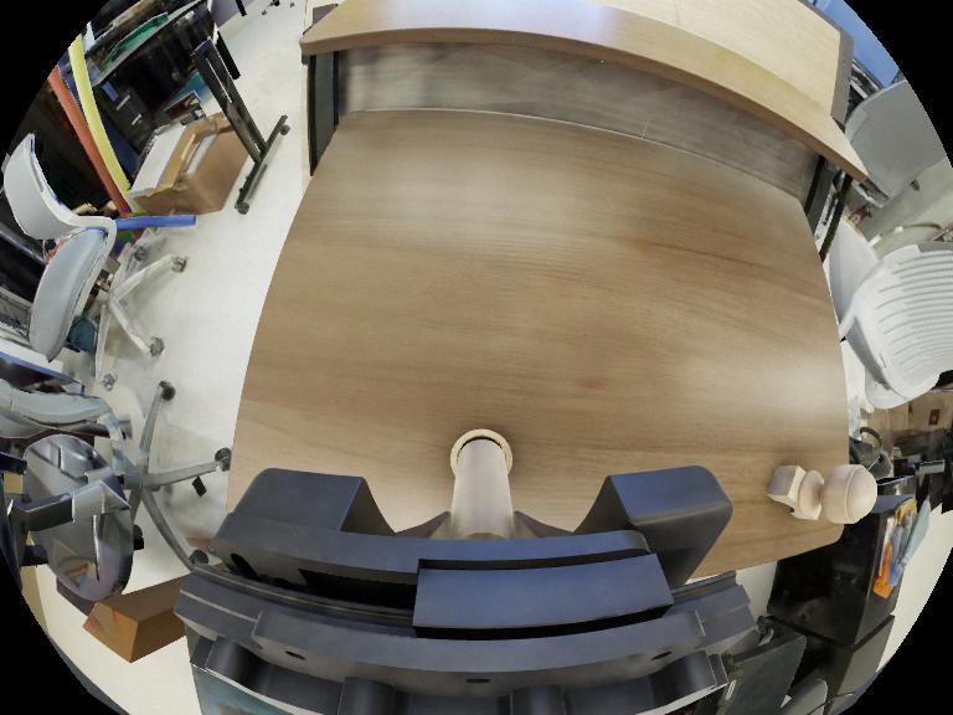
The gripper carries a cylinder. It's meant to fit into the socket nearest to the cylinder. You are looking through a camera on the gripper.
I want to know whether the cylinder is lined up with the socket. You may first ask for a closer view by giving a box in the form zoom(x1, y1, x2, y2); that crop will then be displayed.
zoom(390, 330, 640, 580)
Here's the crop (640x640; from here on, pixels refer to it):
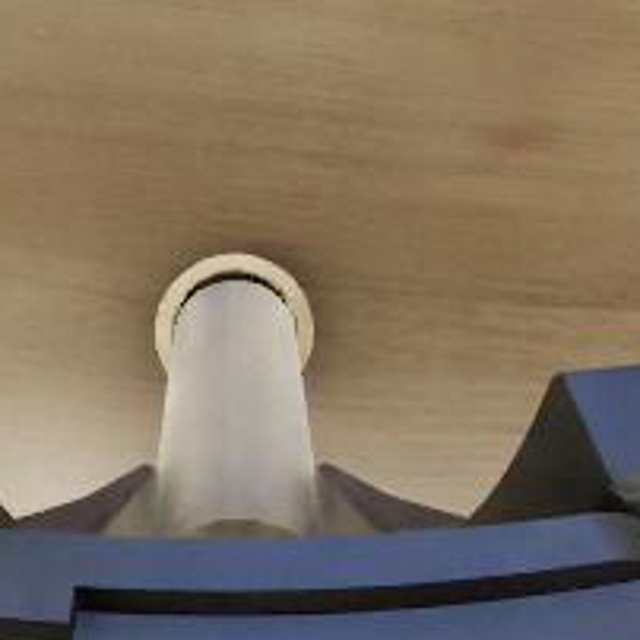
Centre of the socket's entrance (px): (234, 332)
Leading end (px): (235, 333)
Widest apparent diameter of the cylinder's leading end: 120 px
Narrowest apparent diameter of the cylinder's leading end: 104 px
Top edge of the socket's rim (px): (234, 268)
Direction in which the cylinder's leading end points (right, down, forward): [0.01, -0.19, 0.98]
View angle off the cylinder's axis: 28 degrees
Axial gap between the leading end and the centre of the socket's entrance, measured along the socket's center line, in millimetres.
Hard to tell when looking along the axis: probably 7 to 32 mm. A look from the side would help.
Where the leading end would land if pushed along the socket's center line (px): (234, 332)
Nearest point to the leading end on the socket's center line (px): (235, 333)
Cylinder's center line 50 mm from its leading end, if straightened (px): (240, 341)
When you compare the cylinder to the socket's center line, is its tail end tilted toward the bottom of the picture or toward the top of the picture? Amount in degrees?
Down, 26 degrees
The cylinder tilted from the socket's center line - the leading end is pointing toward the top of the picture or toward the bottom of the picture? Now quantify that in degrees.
Up, 26 degrees
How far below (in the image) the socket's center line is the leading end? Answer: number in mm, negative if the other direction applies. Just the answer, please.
0
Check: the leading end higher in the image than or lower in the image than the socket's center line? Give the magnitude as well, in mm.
0 mm
